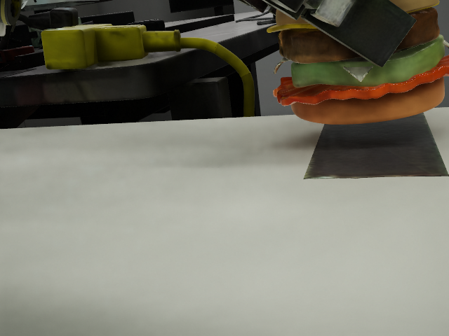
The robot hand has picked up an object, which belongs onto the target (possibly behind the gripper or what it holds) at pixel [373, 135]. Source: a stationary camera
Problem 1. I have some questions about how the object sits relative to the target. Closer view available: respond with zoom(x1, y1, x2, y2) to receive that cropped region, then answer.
zoom(189, 0, 449, 260)
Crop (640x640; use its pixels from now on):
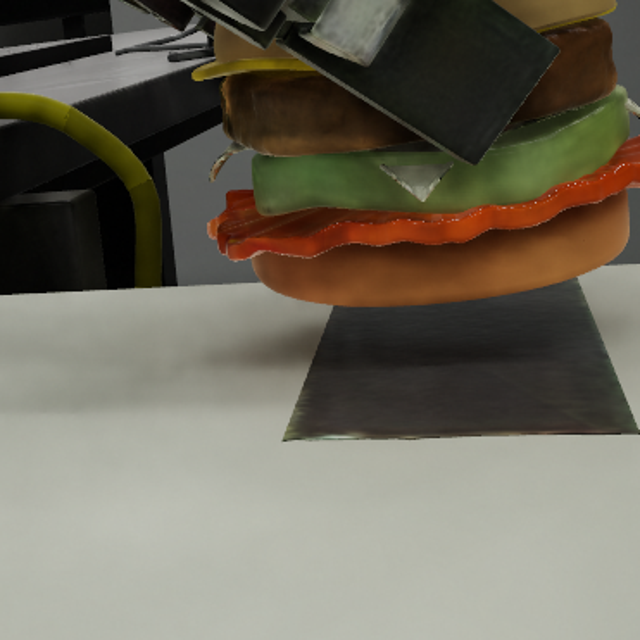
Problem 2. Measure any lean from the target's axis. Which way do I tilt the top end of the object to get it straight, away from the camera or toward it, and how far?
Away from the camera, 2.1 degrees
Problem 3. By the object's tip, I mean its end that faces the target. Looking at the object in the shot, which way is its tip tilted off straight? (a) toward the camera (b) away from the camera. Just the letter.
b
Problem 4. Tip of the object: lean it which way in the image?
Left
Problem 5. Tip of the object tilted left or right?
Right
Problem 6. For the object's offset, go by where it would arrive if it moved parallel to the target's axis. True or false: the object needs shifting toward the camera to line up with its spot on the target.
True
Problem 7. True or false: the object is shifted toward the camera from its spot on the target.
False
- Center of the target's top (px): (454, 334)
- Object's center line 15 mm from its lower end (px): (427, 179)
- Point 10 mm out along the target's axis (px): (452, 283)
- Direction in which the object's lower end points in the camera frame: [0.17, 0.93, 0.32]
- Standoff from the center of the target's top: 14.3 mm
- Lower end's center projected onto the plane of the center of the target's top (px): (436, 328)
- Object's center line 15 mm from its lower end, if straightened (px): (430, 178)
